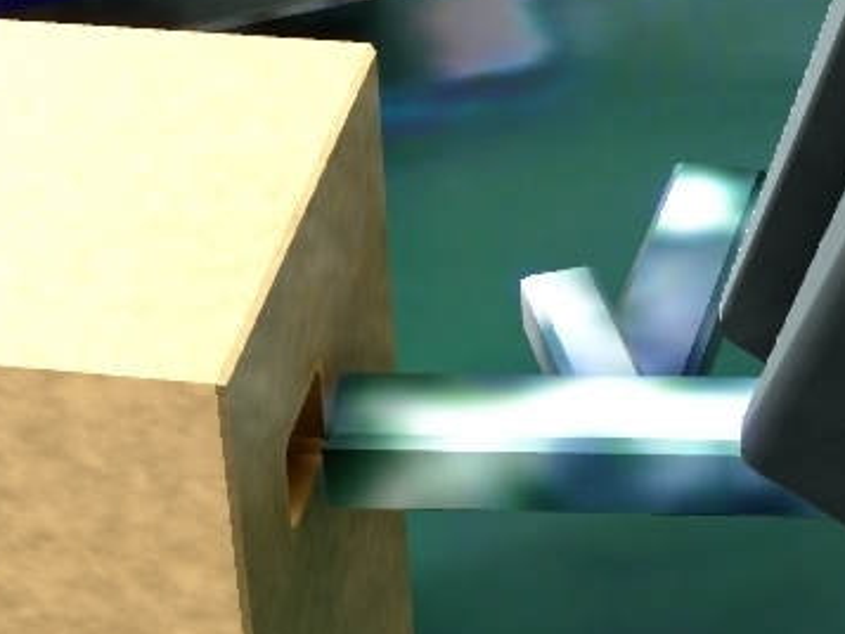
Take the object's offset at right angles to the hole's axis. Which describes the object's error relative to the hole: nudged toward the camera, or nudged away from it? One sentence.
It's nudged away from the camera.
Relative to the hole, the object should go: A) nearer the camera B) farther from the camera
A
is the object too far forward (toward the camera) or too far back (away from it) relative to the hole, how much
too far back, 5.0 mm
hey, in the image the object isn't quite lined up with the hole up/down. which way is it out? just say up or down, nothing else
up
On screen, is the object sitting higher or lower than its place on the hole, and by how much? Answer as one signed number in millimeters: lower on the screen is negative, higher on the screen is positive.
+0.9 mm
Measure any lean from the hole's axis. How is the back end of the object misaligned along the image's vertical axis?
Tilted up
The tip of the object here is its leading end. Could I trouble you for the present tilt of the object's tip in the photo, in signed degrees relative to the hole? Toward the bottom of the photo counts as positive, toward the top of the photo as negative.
+2°
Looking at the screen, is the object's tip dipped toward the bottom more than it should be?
Yes
